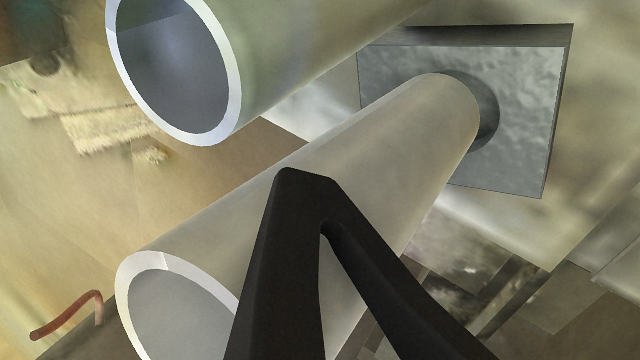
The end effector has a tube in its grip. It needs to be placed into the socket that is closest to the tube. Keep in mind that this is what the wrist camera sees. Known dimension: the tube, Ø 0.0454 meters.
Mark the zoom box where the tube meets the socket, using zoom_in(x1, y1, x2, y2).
zoom_in(290, 0, 560, 270)
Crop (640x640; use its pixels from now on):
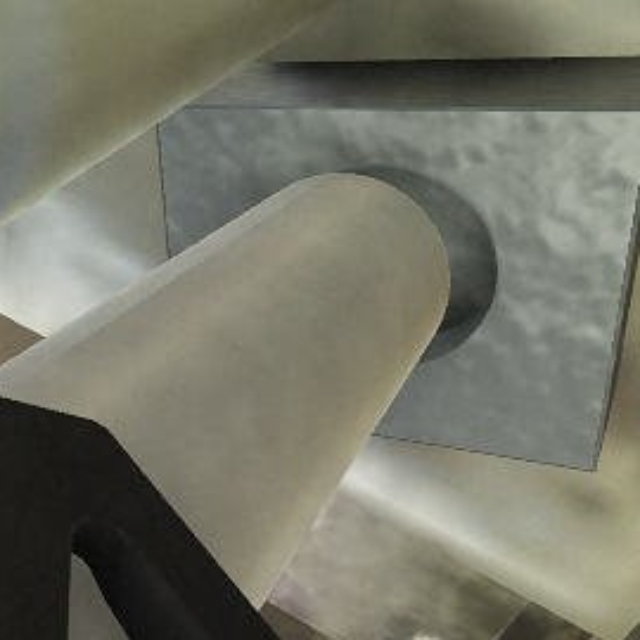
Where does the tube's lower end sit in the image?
(337, 281)
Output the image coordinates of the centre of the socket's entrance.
(381, 270)
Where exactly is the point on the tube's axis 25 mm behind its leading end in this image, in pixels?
(301, 316)
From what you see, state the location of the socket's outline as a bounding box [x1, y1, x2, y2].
[277, 163, 497, 366]
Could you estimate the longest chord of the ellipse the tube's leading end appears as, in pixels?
215
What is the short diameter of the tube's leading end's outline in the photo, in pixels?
205
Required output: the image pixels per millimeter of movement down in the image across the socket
4.3
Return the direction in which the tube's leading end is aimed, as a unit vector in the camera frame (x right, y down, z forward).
[0.49, -0.39, 0.78]
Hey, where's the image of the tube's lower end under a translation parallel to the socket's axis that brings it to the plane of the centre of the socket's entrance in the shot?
(346, 269)
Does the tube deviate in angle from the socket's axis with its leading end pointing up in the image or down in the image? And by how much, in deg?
8° down
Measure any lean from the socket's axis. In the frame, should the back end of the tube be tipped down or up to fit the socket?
down
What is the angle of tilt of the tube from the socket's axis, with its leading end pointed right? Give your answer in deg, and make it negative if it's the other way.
0
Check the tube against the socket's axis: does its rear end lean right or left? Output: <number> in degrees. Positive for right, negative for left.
0
